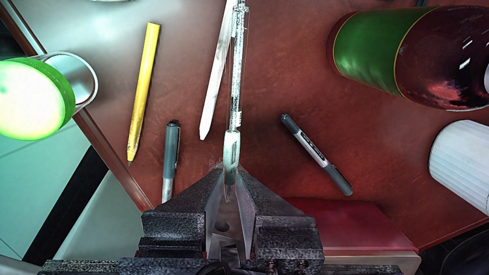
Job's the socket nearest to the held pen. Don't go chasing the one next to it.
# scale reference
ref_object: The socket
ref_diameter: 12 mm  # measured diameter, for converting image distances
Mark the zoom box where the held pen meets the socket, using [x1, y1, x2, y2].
[180, 150, 300, 270]
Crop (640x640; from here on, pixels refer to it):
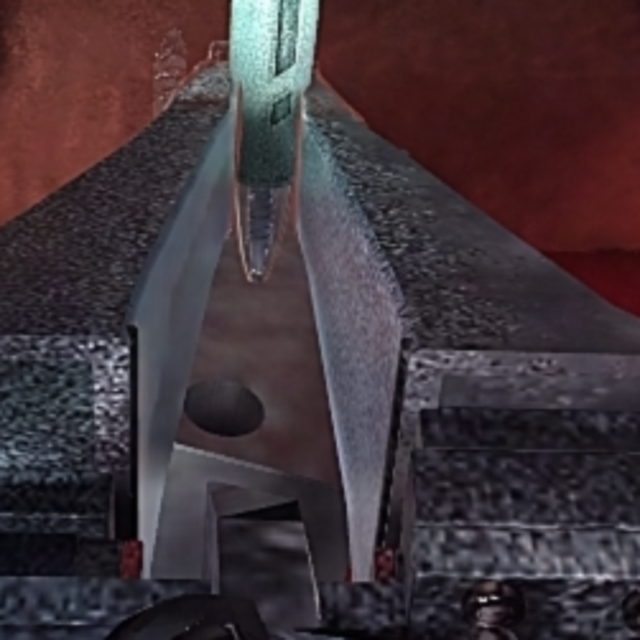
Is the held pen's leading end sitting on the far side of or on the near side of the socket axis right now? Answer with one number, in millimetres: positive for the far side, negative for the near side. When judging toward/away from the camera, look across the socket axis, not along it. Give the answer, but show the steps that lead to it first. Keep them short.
Leading end at [256, 278], socket at [223, 407]
Gap along the axis ≈ 20.5 mm
Pushed straight in, it lands at [226, 396]
Its miss has a component of 11.8 px to the far side
Scale that way ≈ 4.54 px/mm
Offset = 11.8 / 4.54 = 2.6 mm
Final answer: 2.6
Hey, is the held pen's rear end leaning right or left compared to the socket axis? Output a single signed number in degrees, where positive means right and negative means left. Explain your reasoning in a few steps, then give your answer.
Leading end at [256, 278]
30 mm back along its center line: [269, 85]
If it were straight, that would be at [303, 91]
The difference has a component of 34.6 px left
At about 7.55 px/mm, that's 34.6 / 7.55 = 4.6 mm
Its rear end leans asin(4.6 / 30) = 9° that way, so its leading end points right
Final answer: -9
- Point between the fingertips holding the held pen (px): [268, 89]
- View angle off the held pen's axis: 57°
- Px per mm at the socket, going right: 7.0
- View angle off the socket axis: 51°
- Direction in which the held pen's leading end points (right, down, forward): [-0.08, 0.94, 0.34]
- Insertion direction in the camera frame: [-0.23, 0.91, 0.35]
